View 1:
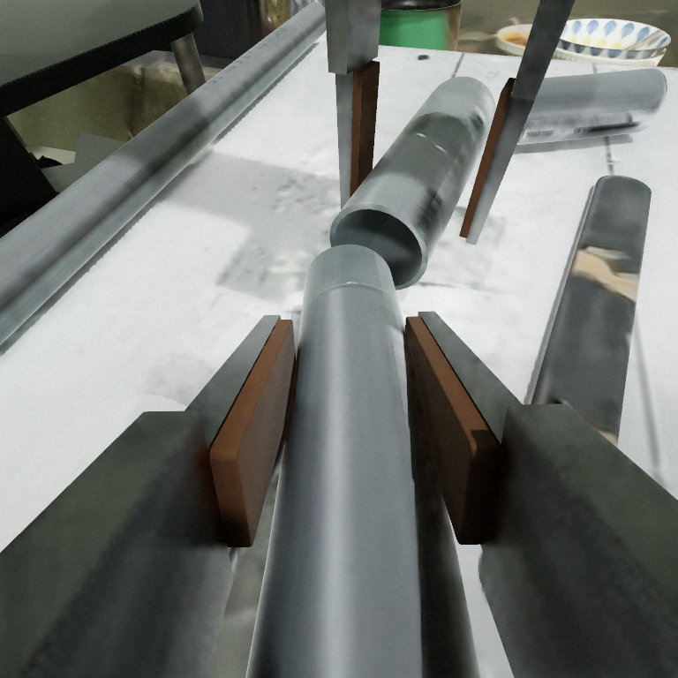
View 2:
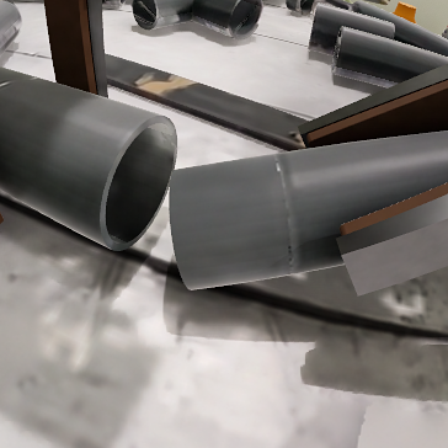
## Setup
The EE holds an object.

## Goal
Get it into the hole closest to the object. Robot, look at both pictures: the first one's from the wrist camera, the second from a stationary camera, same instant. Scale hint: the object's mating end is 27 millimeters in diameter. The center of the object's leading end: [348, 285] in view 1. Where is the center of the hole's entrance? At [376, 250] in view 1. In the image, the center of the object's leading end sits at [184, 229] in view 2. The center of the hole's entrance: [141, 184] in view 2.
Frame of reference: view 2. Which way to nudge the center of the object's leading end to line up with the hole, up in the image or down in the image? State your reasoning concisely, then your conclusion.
Leading end at [184, 229], hole at [141, 184]
Gap along the axis ≈ 13.4 mm
Pushed straight in, it lands at [133, 207]
Its miss has a component of 24.4 px down in the image
Scale that way ≈ 4.32 px/mm
Offset = 24.4 / 4.32 = 5.6 mm
Final answer: Up
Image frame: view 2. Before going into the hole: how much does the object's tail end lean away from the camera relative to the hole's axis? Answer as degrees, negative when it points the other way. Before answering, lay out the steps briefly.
If it were straight, the object would be seen about 74° from end-on
It's seen about 79° from end-on
Its tail end leans 79 - 74 = 5° away from the camera, so its leading end points toward the camera
Final answer: 5
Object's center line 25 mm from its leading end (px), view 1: [349, 335]
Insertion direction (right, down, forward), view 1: [0.42, -0.75, 0.51]
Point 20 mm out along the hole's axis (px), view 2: [220, 216]
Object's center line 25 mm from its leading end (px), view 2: [296, 214]
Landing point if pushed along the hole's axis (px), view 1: [365, 257]
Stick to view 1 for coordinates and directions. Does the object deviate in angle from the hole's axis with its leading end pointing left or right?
Left
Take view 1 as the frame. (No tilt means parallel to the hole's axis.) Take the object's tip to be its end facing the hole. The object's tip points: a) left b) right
a
